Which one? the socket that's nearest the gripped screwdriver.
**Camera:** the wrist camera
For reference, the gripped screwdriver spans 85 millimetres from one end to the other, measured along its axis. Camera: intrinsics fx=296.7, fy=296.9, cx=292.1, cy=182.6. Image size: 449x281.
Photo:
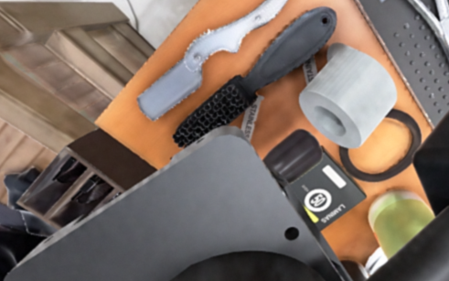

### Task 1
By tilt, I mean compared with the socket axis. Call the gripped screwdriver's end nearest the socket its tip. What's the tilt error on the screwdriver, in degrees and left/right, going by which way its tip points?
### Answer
10.7° right
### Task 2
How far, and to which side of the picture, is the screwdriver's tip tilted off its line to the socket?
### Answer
10.7° to the right
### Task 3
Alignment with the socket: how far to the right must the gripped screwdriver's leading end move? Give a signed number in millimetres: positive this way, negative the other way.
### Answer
-1
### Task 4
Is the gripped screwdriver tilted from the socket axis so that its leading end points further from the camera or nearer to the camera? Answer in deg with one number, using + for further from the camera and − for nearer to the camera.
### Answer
+1.9
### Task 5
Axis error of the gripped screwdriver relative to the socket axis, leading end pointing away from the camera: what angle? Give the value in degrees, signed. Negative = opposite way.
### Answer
+1.9
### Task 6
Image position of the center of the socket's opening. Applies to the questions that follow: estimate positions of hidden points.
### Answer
(329, 121)
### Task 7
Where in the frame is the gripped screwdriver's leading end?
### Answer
(313, 141)
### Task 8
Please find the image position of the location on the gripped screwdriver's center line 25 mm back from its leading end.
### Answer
(282, 165)
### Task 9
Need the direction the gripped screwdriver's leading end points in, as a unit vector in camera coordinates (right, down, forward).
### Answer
[0.76, -0.61, 0.21]
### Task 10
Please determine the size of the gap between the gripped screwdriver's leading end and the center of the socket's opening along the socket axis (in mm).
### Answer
17 mm
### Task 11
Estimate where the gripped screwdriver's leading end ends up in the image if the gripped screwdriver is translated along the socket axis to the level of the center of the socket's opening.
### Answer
(330, 122)
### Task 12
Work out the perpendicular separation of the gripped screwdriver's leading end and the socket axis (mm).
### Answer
1 mm
